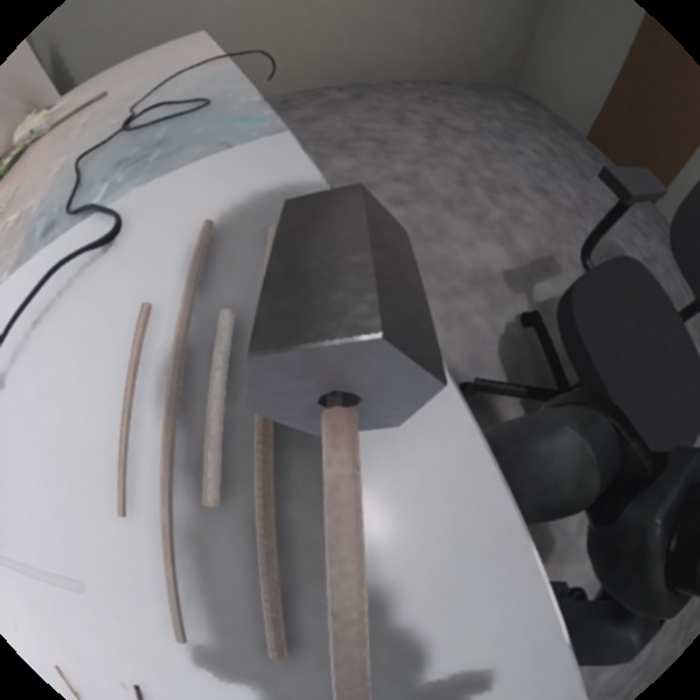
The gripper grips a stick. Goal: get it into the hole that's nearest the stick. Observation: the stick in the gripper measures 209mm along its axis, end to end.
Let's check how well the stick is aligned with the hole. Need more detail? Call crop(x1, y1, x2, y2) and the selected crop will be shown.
crop(260, 370, 430, 540)
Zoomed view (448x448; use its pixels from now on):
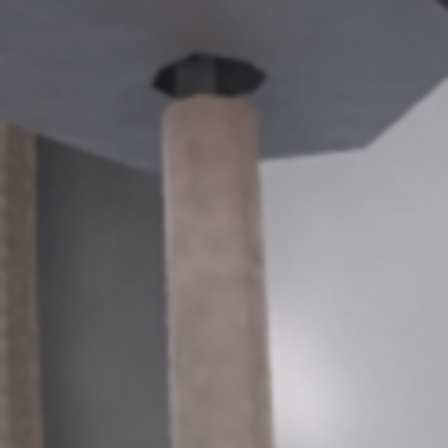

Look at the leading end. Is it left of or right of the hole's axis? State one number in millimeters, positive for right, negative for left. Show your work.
Leading end at x=207, y=109, hole at x=209, y=79
Gap along the axis ≈ 2.2 mm
Pushed straight in, it lands at x=206, y=83
Its miss has a component of 2.8 px left
Scale that way ≈ 12.93 px/mm
Offset = 2.8 / 12.93 = 0.2 mm
Final answer: -0.2

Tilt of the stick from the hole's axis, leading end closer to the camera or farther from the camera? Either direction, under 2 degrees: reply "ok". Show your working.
If it were straight, the stick would be seen about 66° from end-on
It's seen about 72° from end-on
Its rear end leans 72 - 66 = 6° farther from the camera, so its leading end points closer to the camera
Final answer: closer
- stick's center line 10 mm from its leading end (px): x=211, y=239
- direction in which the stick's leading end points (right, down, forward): [-0.04, -0.87, 0.49]
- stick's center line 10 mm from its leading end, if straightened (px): x=209, y=236
